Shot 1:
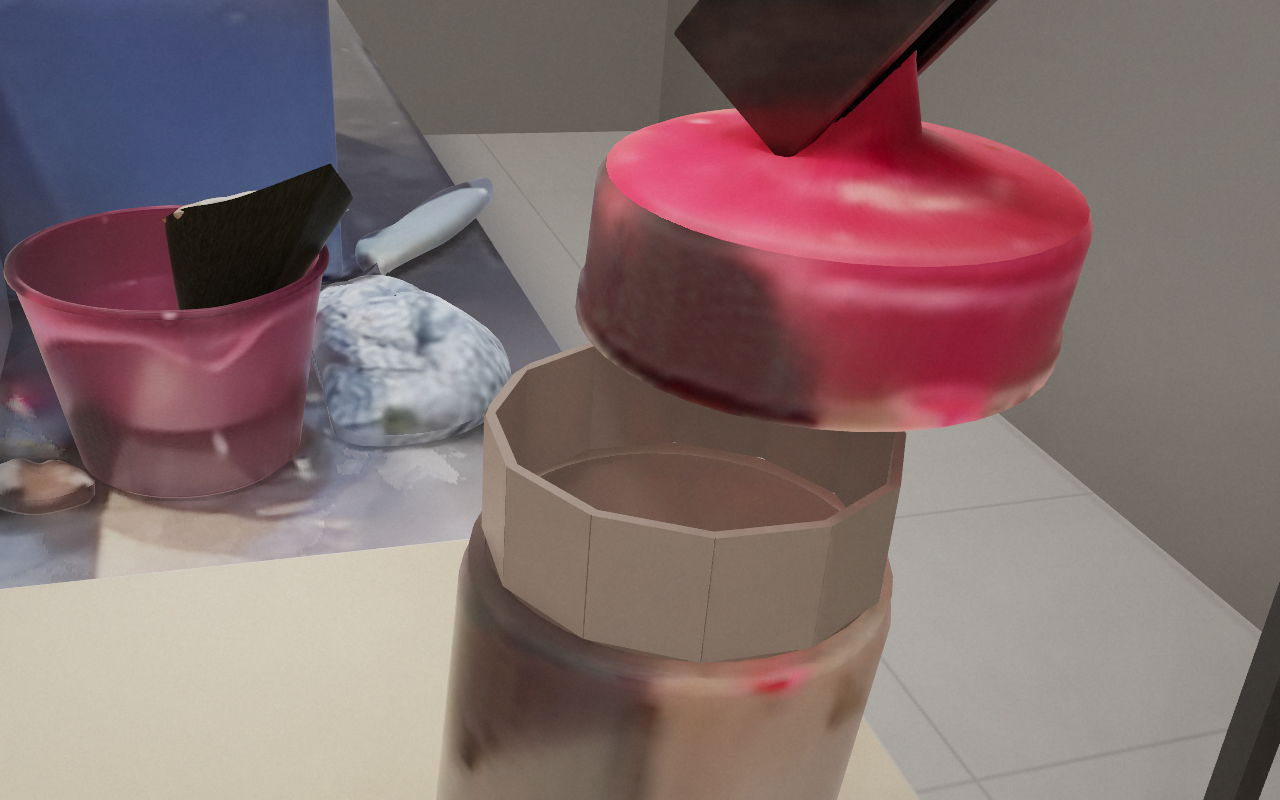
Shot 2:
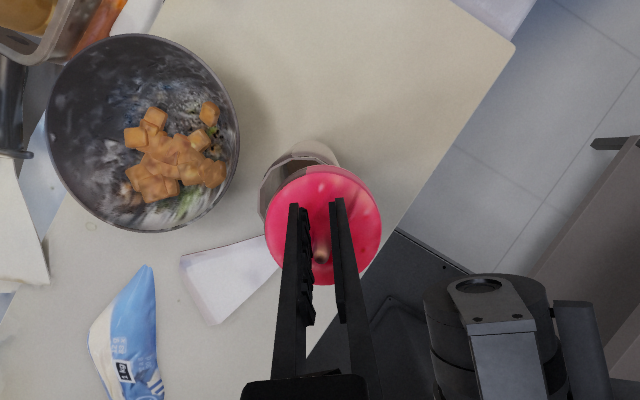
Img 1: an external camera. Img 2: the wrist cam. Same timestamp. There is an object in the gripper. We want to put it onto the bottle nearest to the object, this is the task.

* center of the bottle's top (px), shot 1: (698, 422)
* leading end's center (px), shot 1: (812, 315)
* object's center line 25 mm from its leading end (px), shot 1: (837, 125)
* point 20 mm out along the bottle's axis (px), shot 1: (713, 278)
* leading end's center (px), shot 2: (323, 219)
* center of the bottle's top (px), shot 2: (302, 202)
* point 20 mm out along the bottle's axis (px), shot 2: (299, 208)
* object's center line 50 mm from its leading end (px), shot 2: (318, 246)
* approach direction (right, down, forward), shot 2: [0.02, -0.15, 0.99]
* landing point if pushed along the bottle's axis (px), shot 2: (323, 214)
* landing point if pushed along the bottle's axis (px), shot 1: (799, 412)
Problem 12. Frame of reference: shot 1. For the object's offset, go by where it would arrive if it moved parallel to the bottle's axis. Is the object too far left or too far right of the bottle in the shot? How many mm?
Right, 13 mm
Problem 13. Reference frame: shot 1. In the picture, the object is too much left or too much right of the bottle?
Too much right
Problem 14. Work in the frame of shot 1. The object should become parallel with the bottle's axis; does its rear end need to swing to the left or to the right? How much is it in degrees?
right, 0.6°
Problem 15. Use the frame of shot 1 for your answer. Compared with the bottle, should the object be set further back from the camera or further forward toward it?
Further forward
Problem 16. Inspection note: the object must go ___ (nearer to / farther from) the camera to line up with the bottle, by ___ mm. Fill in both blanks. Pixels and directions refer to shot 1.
Nearer to, 7 mm
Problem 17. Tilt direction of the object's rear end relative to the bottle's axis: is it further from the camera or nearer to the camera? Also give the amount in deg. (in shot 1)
nearer, 1.4°
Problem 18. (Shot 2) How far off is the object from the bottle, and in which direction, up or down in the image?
7 mm down
